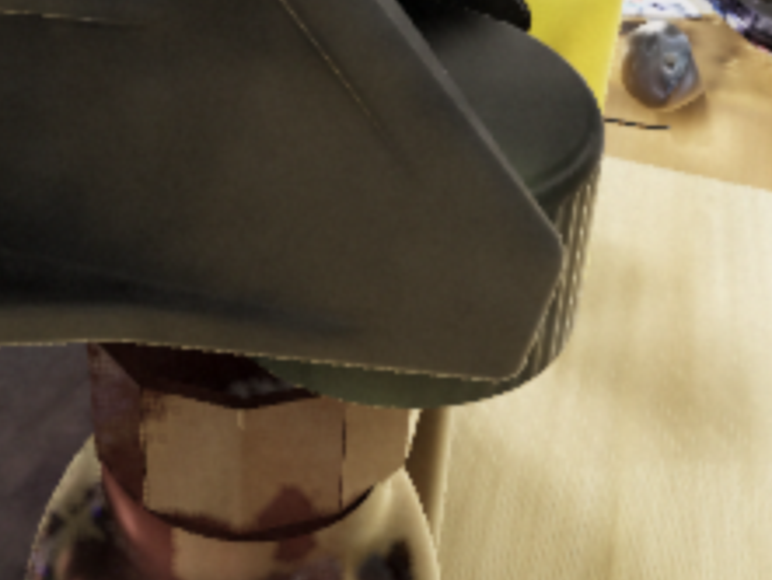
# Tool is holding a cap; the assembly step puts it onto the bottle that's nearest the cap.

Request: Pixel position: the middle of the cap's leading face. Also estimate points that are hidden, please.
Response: (396, 254)

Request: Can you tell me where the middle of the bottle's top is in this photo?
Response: (265, 272)

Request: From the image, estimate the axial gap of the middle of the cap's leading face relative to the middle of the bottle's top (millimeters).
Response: 3.2 mm

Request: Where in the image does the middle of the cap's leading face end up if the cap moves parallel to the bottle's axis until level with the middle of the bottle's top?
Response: (393, 280)

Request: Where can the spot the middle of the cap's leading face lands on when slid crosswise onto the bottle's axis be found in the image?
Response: (266, 245)

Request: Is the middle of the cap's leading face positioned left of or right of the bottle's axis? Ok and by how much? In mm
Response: right, 12.7 mm

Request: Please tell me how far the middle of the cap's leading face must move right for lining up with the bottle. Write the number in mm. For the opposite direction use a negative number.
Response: -12.7

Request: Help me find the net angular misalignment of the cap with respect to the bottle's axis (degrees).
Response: 1°
